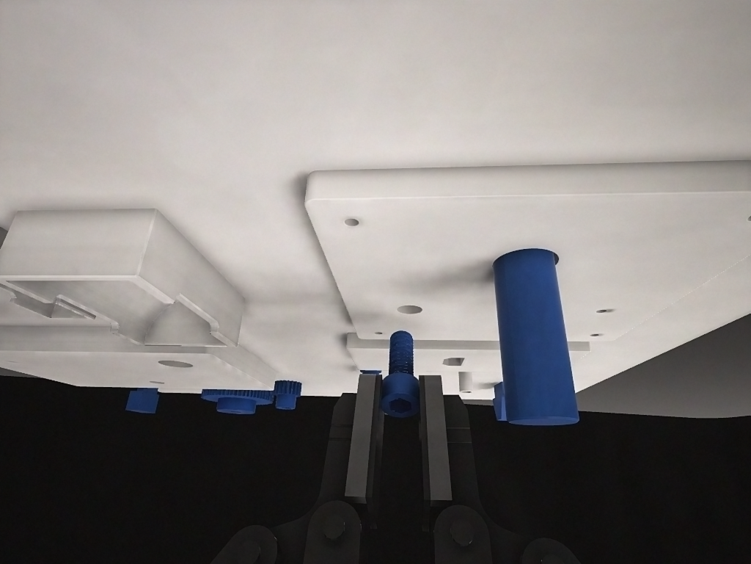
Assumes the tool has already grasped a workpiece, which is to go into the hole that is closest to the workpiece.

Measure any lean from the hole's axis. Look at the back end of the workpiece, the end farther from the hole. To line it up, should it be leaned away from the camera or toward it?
Away
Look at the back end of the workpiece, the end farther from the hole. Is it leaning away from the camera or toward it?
Toward it
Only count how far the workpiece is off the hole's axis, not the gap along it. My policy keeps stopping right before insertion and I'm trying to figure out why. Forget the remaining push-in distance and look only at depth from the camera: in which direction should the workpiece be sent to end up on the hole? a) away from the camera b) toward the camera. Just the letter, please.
b
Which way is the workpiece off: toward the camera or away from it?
Away from the camera, 2 mm.
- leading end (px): [401, 338]
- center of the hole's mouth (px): [409, 310]
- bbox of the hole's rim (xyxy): [397, 305, 421, 314]
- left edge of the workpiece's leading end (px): [390, 338]
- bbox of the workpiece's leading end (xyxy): [390, 330, 413, 346]
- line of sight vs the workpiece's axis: 47 degrees
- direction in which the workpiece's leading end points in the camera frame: [0.06, -0.63, 0.78]
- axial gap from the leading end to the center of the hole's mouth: 10 mm
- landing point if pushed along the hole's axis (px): [401, 311]
